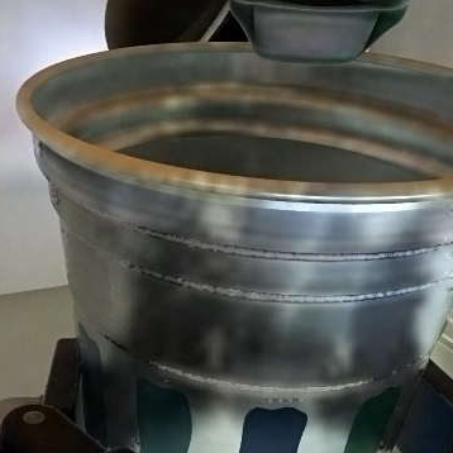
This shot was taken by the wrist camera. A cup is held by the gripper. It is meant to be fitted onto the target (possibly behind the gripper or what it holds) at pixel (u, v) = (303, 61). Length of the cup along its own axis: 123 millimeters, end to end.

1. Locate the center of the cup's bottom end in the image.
x=274, y=88

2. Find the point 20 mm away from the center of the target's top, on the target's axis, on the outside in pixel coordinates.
x=288, y=170

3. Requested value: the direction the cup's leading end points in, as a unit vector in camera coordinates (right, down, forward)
[0.02, -0.85, -0.53]

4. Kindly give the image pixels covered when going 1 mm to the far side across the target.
0.8

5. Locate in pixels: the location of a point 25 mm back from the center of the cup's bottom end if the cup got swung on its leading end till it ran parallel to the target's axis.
x=258, y=213

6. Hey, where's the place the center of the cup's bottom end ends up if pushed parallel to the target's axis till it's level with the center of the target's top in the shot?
x=278, y=57

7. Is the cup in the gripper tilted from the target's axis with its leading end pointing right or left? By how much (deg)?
1° right

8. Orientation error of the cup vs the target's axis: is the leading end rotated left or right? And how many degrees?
1° right

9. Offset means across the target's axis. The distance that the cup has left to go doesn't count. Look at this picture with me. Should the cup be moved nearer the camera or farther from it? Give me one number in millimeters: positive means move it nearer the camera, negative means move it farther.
+3 mm

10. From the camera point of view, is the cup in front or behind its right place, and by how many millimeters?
Behind, 3 mm

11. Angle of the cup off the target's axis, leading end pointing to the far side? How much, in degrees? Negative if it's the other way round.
-4
